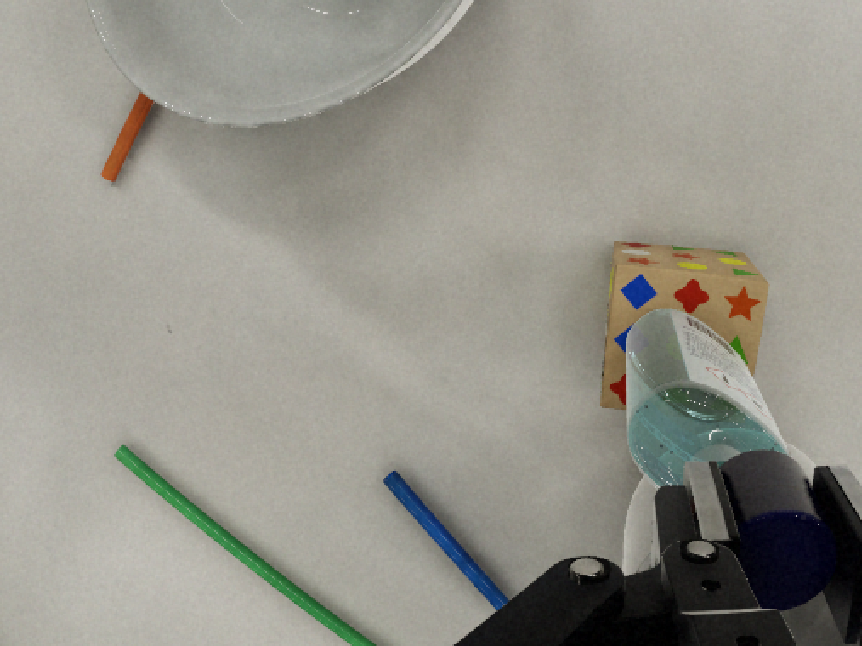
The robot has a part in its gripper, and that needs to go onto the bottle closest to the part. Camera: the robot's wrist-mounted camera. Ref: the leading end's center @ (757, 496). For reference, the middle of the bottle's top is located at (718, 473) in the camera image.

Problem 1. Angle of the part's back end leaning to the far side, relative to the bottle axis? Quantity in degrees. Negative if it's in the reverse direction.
4

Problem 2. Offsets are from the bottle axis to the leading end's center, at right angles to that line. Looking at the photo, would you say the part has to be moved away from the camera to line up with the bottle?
Yes

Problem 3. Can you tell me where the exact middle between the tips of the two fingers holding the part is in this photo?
(759, 507)

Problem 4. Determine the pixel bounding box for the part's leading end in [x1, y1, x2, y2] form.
[704, 448, 809, 540]

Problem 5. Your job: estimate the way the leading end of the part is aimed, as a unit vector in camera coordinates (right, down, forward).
[0.02, -0.42, 0.91]

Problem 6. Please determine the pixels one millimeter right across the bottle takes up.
4.1

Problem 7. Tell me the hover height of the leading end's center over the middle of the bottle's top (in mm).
19.1

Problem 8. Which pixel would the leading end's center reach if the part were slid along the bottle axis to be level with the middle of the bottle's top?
(744, 460)
